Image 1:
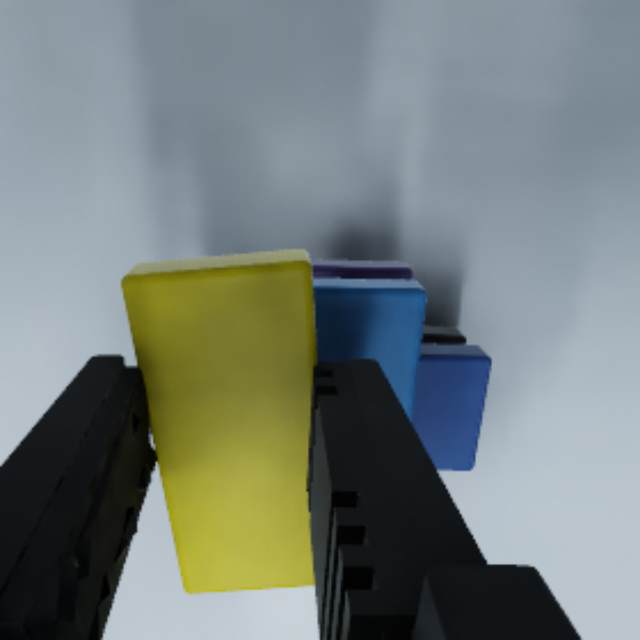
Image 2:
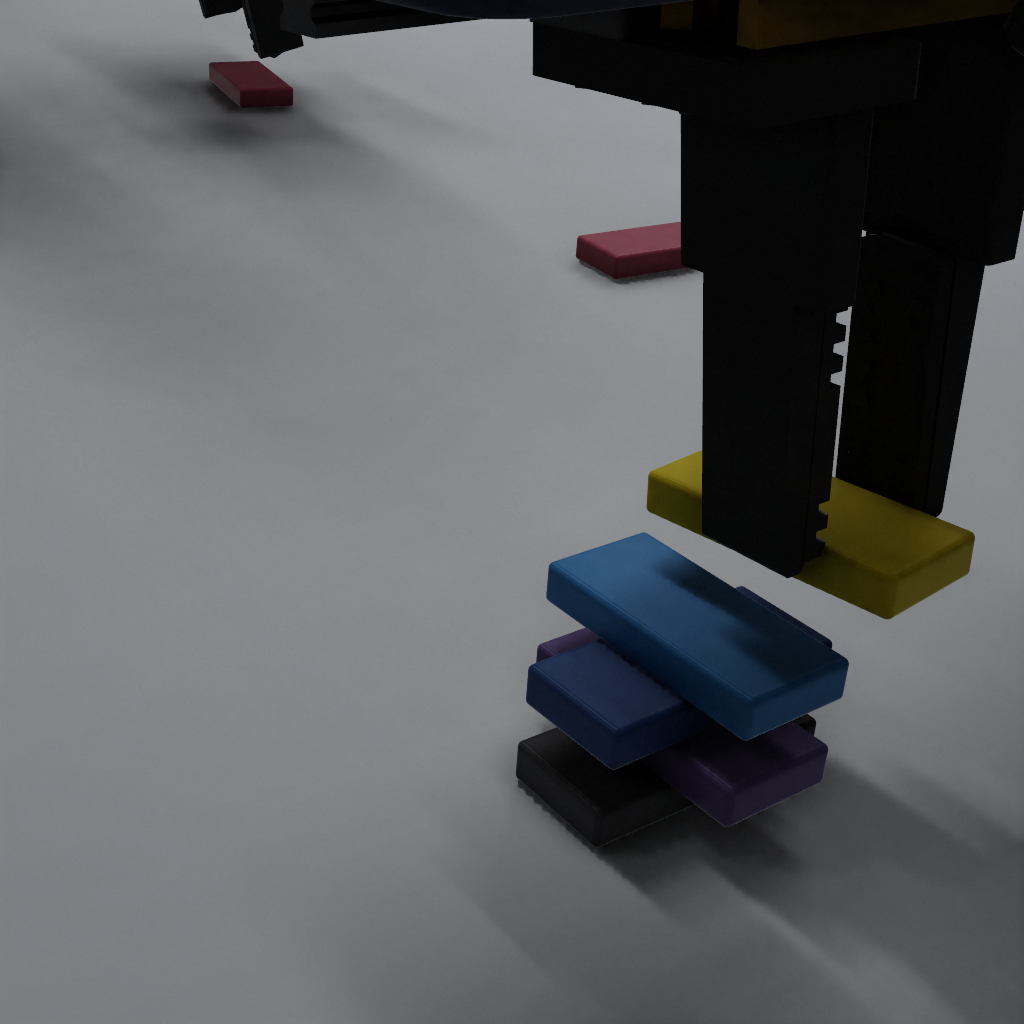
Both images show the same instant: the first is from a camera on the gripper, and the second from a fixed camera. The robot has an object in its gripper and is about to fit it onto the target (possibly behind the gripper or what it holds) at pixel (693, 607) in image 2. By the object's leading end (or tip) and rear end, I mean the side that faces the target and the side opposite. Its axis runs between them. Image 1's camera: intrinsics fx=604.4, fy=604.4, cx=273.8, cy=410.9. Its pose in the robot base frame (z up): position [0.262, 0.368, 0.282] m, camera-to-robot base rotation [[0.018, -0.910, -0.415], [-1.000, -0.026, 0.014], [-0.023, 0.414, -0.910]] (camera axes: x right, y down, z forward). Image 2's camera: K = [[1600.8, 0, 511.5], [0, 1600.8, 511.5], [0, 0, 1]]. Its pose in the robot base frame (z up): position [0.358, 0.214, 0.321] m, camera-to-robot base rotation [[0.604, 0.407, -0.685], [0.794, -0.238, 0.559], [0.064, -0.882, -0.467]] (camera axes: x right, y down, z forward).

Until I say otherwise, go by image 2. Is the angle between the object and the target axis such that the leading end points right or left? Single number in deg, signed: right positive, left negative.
+3
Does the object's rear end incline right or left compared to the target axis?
Left
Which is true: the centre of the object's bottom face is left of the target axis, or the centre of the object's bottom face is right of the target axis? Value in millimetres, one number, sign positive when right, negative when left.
+14
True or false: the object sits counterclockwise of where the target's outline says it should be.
True.
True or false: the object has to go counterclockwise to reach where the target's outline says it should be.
False.
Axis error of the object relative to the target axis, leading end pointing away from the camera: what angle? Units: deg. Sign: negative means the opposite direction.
-1
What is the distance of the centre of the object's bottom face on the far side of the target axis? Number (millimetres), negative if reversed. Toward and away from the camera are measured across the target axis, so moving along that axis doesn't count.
+6
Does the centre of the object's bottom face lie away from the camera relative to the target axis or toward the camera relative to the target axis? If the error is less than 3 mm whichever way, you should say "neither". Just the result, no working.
Away
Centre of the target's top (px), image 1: (342, 436)
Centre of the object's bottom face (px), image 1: (241, 425)
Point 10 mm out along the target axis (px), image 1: (348, 472)
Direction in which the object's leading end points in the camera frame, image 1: [0.00, -0.46, 0.89]
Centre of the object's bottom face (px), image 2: (801, 542)
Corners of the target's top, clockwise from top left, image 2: (544, 560), (645, 527), (855, 659), (751, 703)
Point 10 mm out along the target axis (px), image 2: (701, 546)
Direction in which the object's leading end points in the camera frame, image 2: [-0.02, 0.89, 0.45]
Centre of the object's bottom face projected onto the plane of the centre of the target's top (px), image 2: (791, 600)
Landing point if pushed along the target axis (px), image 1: (246, 396)
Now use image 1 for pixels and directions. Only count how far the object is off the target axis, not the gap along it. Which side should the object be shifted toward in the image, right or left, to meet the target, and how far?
Right, 14 mm
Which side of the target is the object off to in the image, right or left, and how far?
Left, 14 mm
